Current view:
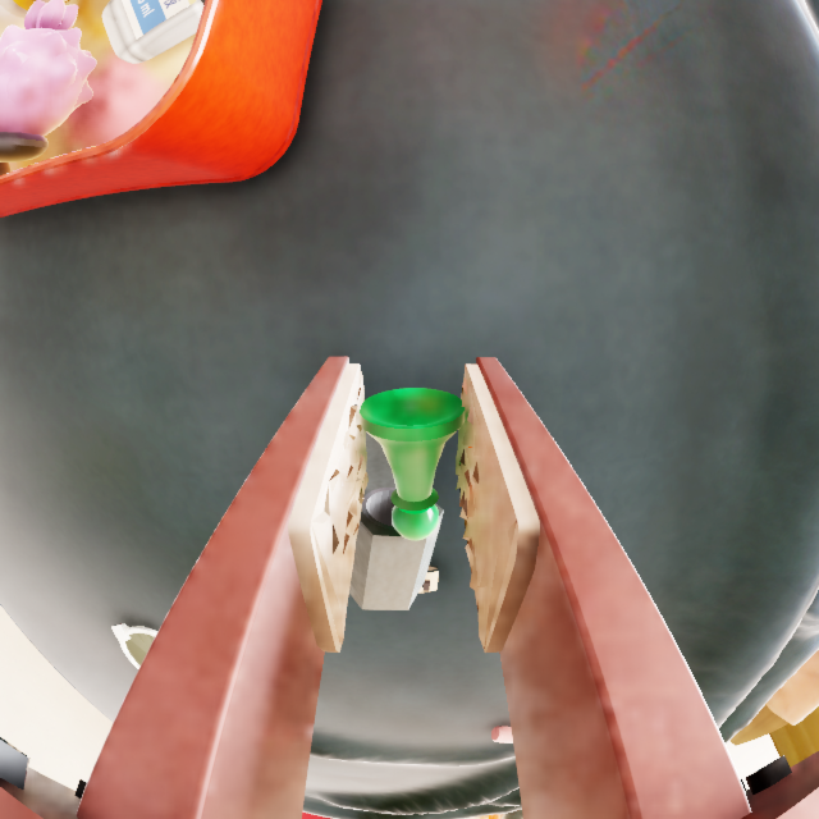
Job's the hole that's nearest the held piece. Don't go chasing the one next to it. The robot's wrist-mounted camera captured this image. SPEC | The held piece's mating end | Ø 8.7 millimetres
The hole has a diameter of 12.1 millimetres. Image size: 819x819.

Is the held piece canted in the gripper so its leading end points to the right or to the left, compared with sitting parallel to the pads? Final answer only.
Right
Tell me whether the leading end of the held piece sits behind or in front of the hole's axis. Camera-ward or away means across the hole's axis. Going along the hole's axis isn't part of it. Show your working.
Leading end at (415, 533), hole at (395, 507)
Gap along the axis ≈ 0.1 mm
Pushed straight in, it lands at (415, 534)
Its miss has a component of 21.9 px toward the viewer
Scale that way ≈ 3.16 px/mm
Offset = 21.9 / 3.16 = 6.9 mm
Answer: In front
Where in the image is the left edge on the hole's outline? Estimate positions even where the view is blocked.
(366, 501)
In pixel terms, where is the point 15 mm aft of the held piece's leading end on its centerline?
(413, 467)
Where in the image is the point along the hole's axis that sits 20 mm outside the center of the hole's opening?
(411, 420)
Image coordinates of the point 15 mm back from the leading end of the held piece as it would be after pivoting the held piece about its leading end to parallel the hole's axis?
(430, 468)
